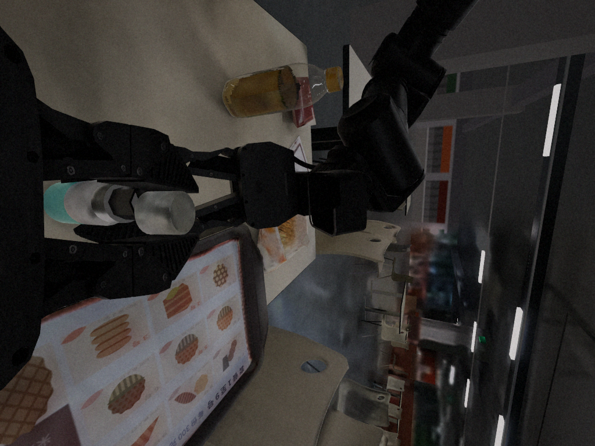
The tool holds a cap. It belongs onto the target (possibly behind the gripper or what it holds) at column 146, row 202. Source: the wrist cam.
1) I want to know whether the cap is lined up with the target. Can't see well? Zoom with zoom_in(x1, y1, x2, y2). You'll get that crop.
zoom_in(110, 160, 210, 260)
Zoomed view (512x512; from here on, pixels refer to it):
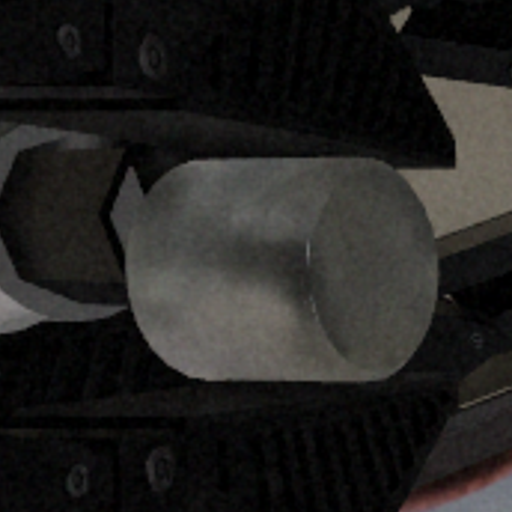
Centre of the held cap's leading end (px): (214, 270)
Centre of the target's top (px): (187, 218)
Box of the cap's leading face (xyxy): [125, 159, 289, 380]
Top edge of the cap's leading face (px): (211, 159)
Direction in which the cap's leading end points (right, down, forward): [-0.98, -0.01, 0.22]
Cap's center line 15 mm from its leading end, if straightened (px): (290, 272)
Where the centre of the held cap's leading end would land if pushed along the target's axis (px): (188, 269)
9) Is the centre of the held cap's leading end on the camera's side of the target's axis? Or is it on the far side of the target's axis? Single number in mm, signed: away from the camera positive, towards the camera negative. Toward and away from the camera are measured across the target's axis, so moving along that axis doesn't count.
0
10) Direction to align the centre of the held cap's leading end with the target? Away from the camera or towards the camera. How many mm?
0 mm
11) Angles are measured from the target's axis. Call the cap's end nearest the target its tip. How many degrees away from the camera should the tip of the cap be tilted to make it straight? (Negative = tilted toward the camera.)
12.5°
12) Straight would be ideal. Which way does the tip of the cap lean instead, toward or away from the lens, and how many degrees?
Toward the lens, 12.5°
